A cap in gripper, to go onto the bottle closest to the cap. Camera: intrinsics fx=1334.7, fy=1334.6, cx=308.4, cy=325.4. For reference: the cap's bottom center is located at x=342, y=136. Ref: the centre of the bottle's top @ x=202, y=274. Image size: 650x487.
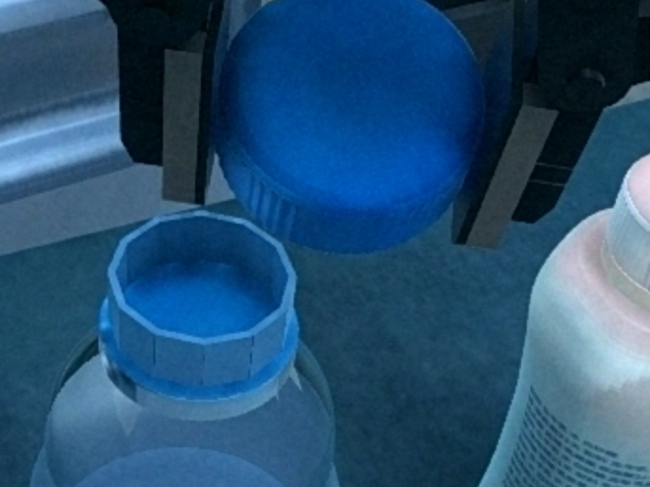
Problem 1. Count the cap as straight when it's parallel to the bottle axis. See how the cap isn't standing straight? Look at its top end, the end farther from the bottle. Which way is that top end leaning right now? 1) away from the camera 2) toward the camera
2
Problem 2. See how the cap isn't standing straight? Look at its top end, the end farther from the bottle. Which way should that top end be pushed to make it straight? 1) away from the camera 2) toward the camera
1
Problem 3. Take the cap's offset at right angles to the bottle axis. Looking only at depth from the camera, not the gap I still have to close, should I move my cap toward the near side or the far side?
Toward the far side.
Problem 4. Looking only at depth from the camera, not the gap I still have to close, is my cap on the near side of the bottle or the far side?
It's on the near side.
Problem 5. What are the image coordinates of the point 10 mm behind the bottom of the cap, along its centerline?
x=350, y=105
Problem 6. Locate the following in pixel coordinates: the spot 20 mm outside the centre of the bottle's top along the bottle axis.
x=208, y=192
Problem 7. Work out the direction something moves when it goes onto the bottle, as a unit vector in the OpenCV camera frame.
[-0.10, 0.68, 0.73]
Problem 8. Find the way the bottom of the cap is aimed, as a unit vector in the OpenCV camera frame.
[-0.09, 0.33, 0.94]
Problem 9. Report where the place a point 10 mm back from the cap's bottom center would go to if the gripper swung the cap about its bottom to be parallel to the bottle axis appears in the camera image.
x=350, y=84
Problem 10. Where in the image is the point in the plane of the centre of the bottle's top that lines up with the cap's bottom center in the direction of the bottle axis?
x=314, y=320
